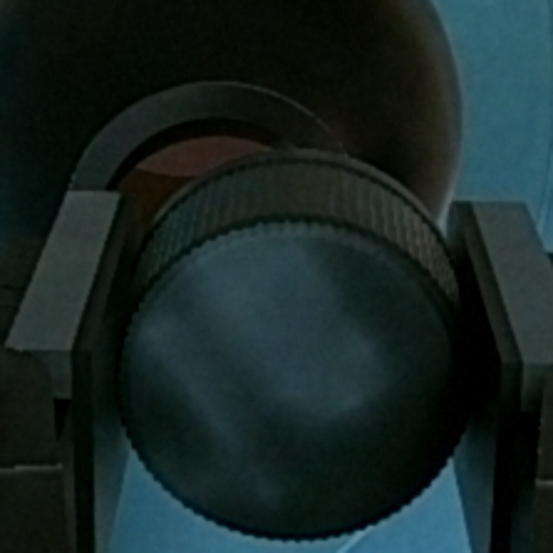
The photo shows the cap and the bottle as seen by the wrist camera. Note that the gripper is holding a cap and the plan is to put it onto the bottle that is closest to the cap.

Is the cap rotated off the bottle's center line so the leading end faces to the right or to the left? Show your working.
Leading end at (293, 306)
10 mm back along its center line: (293, 351)
If it were straight, that would be at (301, 351)
The difference has a component of 8.4 px to the left
At about 11.53 px/mm, that's 8.4 / 11.53 = 0.7 mm
Its back end leans asin(0.7 / 10) = 4° that way, so its leading end points to the right
Answer: right
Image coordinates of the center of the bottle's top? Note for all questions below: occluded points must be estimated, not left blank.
(214, 230)
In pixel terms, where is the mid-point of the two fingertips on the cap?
(292, 316)
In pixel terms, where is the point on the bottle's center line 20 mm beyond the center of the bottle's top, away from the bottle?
(220, 304)
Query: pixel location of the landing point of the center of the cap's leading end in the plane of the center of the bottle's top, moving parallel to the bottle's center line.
(278, 222)
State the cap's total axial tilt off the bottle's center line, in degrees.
4°
